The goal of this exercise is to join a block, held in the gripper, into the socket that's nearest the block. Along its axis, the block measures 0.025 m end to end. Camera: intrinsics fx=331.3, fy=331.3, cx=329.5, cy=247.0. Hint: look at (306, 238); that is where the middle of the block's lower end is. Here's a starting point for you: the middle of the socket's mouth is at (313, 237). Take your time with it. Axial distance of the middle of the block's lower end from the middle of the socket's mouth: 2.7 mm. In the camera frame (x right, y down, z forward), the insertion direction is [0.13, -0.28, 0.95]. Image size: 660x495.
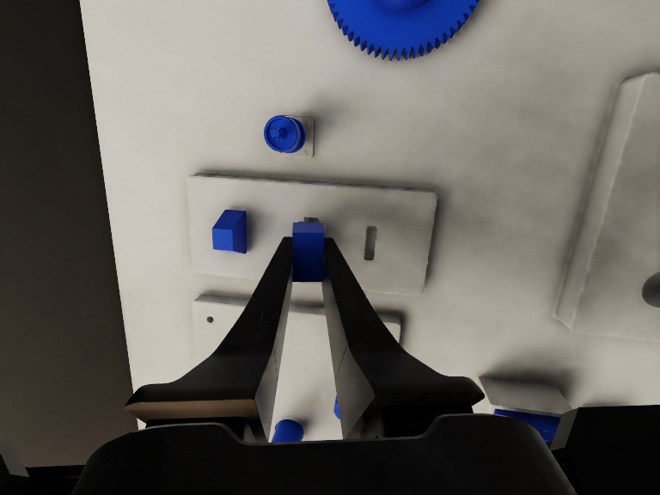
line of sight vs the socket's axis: 17.7 degrees
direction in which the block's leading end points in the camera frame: [-0.09, -0.33, 0.94]
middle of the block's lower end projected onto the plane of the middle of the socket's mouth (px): (307, 237)
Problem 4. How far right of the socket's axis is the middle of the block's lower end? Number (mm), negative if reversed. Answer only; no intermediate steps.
-3.0
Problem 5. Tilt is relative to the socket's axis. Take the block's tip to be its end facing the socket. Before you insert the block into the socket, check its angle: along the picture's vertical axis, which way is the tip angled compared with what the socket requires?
Up
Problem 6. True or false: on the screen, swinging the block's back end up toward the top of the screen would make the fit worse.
False
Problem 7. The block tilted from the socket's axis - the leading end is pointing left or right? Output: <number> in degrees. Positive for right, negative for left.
-12.6
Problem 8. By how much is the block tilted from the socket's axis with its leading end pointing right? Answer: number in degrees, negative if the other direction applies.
-12.6
